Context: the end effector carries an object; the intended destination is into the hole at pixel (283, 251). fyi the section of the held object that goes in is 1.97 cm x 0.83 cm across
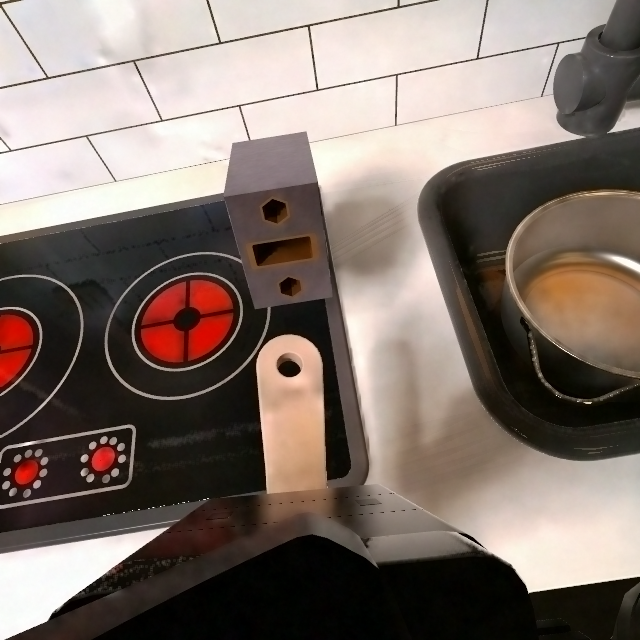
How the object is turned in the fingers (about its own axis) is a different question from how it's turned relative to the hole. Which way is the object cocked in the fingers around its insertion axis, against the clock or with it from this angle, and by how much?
With the clock, 2.6°
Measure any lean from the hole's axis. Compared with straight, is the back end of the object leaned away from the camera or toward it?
Away from the camera
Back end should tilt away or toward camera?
toward
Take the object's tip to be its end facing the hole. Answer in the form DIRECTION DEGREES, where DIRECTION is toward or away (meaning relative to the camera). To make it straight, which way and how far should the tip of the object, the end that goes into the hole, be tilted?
away 27.3
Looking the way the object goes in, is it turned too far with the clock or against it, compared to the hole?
With it
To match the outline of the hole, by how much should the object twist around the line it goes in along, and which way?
Anticlockwise, 9.2°.
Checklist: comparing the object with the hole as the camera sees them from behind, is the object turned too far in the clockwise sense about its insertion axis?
Yes
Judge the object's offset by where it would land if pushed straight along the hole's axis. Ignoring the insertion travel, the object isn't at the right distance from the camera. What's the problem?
It's too far from the camera.
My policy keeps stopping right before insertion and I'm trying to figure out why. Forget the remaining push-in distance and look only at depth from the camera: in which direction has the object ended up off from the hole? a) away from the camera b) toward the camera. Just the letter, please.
a
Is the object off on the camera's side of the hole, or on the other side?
the other side
